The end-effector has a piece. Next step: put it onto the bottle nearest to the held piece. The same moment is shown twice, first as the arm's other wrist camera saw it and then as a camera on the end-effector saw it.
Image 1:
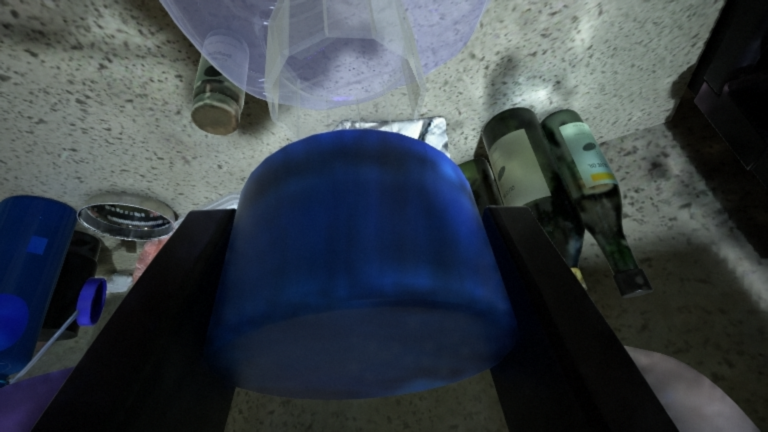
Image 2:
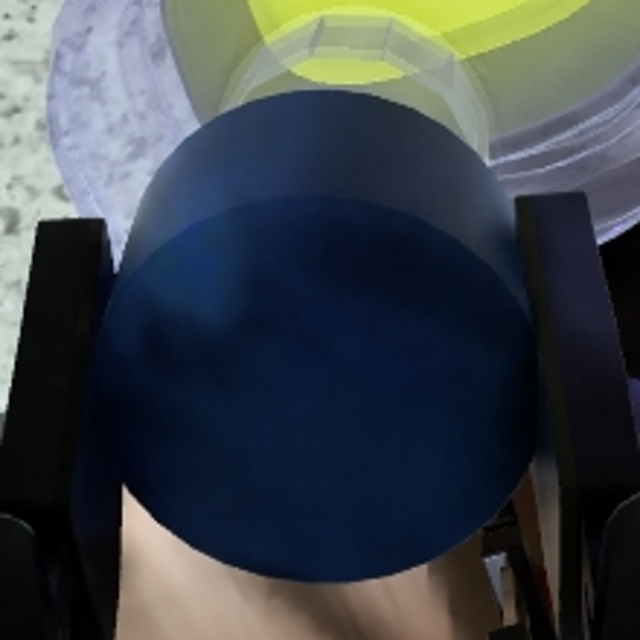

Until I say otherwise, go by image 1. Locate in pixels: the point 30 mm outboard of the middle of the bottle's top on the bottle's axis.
[359, 220]

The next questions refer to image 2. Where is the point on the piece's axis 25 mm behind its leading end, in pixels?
[317, 398]

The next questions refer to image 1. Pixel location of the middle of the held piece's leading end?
[358, 217]

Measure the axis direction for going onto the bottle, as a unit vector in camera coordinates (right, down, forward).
[-0.12, -0.87, 0.47]

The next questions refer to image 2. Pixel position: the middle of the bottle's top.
[342, 187]

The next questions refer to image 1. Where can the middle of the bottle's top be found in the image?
[348, 105]

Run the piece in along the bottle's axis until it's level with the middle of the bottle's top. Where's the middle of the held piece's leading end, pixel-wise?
[348, 104]

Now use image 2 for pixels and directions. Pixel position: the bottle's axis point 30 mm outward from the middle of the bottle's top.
[323, 265]

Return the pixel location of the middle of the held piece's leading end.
[324, 266]

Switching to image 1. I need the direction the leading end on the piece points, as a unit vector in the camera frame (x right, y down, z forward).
[-0.08, -0.78, 0.62]

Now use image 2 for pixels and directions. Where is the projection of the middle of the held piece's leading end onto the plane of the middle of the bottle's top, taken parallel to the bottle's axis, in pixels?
[343, 189]

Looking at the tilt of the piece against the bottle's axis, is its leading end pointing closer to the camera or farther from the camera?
closer

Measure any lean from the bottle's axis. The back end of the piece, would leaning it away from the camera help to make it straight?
No

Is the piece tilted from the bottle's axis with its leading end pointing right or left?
left

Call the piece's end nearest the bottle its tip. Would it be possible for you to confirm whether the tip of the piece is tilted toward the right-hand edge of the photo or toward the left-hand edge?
It is tilted toward the left-hand edge.

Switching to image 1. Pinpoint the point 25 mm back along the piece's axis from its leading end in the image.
[365, 356]

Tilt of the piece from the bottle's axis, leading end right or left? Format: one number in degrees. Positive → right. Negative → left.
2

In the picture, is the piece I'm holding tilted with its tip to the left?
No

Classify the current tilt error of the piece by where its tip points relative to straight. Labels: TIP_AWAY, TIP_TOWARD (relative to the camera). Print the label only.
TIP_AWAY

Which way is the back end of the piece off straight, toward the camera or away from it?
Toward the camera, by 10°.
